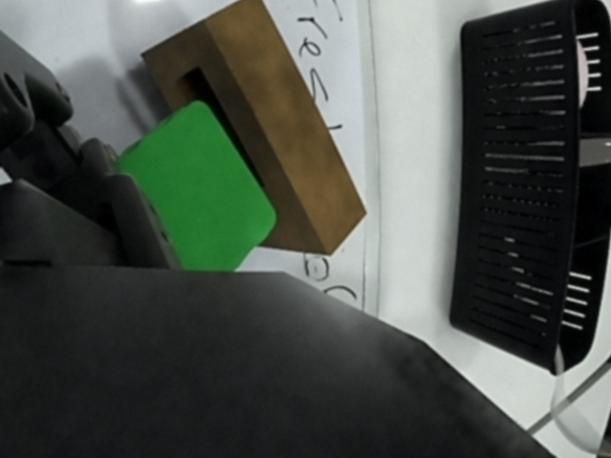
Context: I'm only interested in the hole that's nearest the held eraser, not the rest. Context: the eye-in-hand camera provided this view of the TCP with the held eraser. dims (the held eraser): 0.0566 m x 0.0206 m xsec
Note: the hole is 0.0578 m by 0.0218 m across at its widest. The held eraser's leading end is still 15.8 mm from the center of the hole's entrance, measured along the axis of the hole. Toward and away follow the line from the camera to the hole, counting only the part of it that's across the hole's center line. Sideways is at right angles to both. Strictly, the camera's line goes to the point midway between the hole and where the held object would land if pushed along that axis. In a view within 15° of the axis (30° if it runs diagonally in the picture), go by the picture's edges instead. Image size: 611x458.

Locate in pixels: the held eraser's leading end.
(227, 163)
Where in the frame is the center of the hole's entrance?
(218, 130)
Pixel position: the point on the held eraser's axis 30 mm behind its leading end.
(173, 211)
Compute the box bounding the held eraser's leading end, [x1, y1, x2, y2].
[177, 99, 279, 218]
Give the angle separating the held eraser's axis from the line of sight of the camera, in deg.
56 degrees
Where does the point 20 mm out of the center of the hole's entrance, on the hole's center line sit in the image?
(185, 156)
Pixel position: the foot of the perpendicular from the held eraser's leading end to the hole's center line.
(192, 150)
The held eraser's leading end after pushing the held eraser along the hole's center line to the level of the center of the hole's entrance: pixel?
(254, 141)
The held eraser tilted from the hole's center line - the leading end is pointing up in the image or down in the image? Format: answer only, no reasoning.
up
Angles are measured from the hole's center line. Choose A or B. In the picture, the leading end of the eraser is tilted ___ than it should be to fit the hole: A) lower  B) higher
B
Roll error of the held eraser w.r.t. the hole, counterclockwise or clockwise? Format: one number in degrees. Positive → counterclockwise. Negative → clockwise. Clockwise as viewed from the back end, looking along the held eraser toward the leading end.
4
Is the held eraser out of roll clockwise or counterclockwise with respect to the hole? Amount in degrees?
counterclockwise, 4 degrees
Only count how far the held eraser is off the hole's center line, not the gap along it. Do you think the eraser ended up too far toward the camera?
Yes
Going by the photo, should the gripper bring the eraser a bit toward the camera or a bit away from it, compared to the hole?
A bit away from the camera, 16 mm.
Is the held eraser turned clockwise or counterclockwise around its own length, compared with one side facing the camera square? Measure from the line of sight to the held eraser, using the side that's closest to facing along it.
clockwise
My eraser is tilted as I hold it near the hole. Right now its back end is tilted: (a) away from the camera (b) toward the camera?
b
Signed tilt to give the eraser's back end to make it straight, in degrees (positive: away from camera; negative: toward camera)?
+4°
